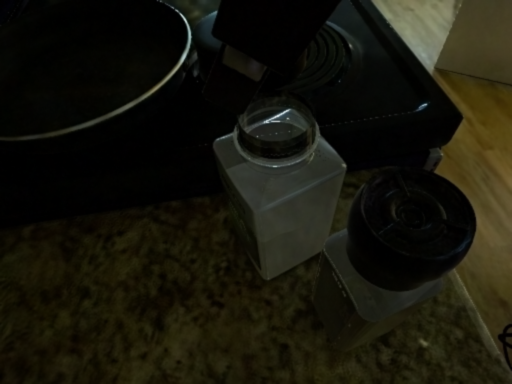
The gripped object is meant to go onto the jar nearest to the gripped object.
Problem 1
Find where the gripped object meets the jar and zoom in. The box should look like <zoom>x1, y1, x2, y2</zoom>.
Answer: <zoom>170, 10, 380, 220</zoom>
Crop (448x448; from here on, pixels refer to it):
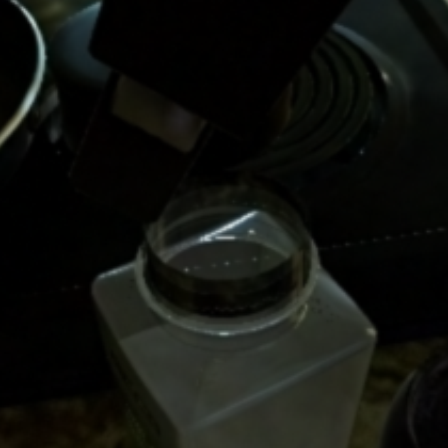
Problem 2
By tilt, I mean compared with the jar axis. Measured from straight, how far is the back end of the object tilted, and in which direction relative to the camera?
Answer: 4°, away from the camera
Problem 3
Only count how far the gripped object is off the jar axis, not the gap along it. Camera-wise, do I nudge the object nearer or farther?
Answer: farther
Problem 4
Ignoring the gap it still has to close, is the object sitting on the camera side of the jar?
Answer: Yes
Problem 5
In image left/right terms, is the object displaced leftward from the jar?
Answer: Yes
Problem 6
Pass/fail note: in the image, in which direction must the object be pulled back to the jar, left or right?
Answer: Right
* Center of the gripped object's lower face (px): (175, 115)
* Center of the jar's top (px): (225, 221)
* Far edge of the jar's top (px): (220, 167)
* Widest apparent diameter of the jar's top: 172 px
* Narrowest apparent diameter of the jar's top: 116 px
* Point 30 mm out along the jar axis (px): (222, 128)
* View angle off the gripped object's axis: 61 degrees
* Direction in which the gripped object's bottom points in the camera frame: [0.09, 0.63, 0.77]
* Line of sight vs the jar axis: 49 degrees
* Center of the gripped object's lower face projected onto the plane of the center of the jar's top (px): (185, 228)
